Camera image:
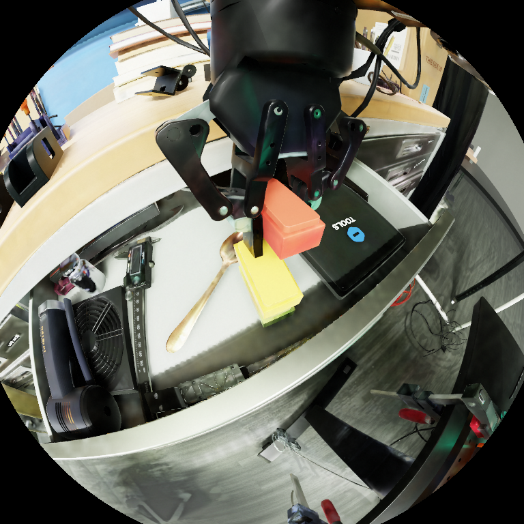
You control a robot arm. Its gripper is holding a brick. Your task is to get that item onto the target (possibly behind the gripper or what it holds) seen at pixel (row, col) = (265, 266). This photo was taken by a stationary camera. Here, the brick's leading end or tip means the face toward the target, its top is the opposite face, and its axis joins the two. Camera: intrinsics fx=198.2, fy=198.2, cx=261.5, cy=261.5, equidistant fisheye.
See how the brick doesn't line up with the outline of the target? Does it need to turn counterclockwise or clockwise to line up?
clockwise
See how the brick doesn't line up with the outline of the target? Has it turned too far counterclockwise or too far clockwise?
counterclockwise
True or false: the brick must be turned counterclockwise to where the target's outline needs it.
False
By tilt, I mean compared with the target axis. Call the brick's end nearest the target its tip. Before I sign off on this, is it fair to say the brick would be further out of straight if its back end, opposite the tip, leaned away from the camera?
Yes
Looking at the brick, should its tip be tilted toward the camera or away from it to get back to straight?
away
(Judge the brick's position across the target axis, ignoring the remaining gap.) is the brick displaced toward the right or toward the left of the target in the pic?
toward the right
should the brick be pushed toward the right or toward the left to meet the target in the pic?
toward the left
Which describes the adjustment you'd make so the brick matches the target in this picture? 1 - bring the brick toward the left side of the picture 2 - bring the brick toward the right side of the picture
1
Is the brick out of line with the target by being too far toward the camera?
No
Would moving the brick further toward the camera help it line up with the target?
Yes
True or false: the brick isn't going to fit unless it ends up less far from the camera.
True
